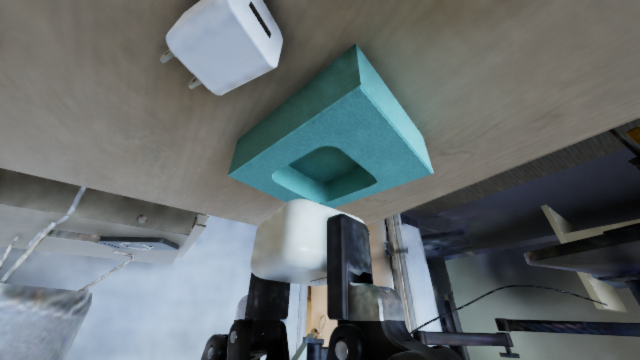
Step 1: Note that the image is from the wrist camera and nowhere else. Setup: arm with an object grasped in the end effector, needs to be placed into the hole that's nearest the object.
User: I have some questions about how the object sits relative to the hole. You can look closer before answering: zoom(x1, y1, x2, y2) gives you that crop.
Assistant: zoom(190, 100, 450, 360)
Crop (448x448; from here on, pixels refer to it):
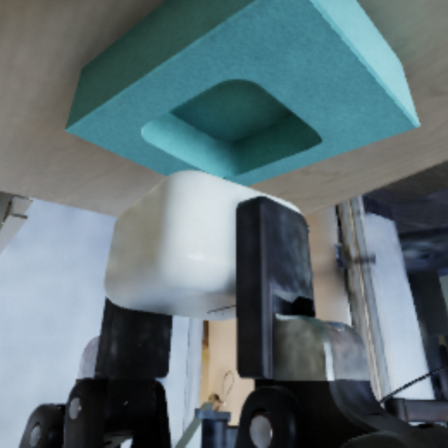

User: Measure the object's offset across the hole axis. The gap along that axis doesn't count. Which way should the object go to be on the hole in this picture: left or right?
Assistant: right

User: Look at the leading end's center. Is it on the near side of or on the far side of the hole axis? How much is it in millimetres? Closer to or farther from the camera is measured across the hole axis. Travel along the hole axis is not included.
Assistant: near side, 2 mm

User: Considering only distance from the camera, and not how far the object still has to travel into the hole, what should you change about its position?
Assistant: Move it farther from the camera
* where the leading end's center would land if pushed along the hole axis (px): (210, 133)
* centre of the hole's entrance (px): (230, 137)

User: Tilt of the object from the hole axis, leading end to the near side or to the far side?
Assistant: far side
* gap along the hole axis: 27 mm
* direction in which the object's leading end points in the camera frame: [0.03, -0.83, 0.56]

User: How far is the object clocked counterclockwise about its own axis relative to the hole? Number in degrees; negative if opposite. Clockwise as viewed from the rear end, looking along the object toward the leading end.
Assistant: 14

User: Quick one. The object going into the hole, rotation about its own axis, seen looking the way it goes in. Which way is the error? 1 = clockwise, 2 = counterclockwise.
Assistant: 2
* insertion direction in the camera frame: [0.02, -0.85, 0.53]
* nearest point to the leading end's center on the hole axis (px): (230, 210)
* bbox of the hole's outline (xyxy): [129, 70, 329, 180]
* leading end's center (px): (207, 206)
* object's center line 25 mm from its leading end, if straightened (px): (204, 293)

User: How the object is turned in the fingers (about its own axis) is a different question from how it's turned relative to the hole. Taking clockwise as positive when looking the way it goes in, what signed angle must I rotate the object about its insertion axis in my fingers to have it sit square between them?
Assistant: 14°

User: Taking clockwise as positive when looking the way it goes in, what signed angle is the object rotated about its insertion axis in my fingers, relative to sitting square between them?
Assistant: -14°

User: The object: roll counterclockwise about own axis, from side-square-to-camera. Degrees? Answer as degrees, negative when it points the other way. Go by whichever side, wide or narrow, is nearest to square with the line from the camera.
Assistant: -32
